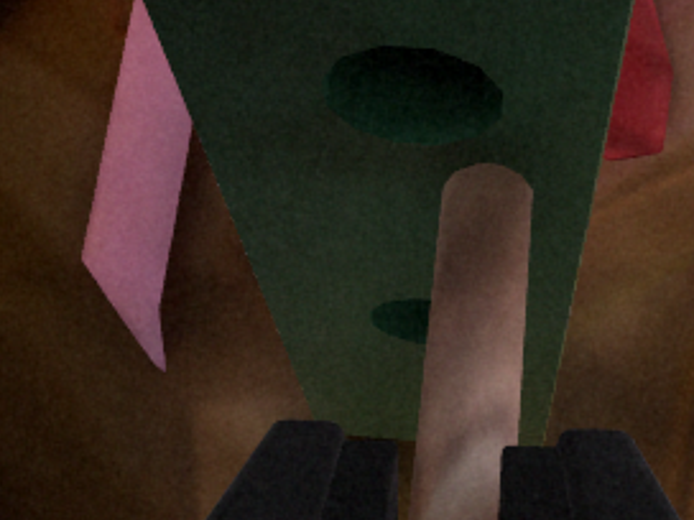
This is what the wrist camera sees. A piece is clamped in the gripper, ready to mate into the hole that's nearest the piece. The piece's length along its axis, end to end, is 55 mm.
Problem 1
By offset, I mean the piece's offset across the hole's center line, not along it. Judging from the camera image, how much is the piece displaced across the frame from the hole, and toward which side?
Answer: 6 mm toward the right
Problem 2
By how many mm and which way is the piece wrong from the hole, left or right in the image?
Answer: 6 mm right
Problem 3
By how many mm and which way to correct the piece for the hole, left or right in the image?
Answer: 6 mm left
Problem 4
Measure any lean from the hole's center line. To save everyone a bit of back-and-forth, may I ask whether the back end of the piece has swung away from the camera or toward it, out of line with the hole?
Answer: Toward
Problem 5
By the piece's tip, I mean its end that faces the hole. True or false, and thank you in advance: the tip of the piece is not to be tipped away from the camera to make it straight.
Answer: True
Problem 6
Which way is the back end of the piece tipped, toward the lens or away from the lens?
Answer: Toward the lens
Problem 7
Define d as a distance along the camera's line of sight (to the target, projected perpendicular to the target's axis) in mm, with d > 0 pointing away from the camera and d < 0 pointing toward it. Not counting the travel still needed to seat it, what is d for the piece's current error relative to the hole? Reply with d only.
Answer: 8
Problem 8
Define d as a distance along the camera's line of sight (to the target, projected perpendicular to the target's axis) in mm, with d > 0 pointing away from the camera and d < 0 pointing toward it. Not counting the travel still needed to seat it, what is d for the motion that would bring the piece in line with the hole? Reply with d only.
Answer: -8
